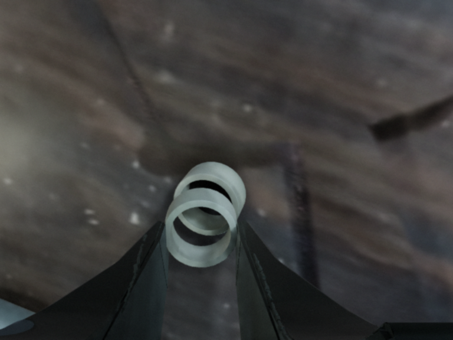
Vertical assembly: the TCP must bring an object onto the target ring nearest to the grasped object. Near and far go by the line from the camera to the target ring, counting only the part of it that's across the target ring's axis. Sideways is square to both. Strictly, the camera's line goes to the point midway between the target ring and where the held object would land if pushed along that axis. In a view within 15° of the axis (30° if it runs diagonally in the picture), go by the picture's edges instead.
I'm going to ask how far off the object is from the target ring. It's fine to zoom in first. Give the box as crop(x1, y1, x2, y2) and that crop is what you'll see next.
crop(130, 150, 270, 290)
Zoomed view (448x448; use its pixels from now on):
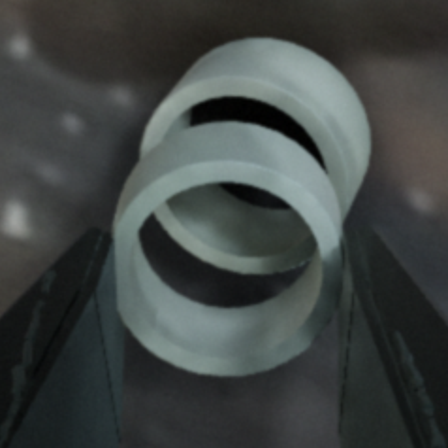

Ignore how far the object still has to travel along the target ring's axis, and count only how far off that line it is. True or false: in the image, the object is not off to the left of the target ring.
True

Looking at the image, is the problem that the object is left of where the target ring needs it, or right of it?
It's right of it.

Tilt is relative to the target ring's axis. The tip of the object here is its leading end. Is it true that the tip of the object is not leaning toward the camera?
Yes

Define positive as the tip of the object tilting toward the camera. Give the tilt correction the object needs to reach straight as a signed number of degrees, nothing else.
10.3

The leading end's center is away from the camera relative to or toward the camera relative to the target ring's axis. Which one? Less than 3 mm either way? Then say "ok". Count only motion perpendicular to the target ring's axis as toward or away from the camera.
ok

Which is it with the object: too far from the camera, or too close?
Too far from the camera, 2 mm.

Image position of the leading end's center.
(228, 225)

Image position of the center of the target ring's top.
(241, 178)

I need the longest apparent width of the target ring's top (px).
219 px

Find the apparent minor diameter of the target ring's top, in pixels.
190 px

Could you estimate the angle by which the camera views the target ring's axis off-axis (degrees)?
30.5°

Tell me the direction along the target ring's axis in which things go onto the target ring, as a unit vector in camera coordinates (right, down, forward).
[0.24, -0.36, 0.90]

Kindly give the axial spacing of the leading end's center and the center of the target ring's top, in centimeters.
0.5 cm

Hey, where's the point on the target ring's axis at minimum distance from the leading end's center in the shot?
(226, 202)

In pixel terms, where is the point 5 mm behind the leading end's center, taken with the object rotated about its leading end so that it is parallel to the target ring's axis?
(213, 250)

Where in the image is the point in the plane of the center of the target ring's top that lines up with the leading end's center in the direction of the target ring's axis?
(243, 201)

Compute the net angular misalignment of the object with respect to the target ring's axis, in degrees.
15.1°
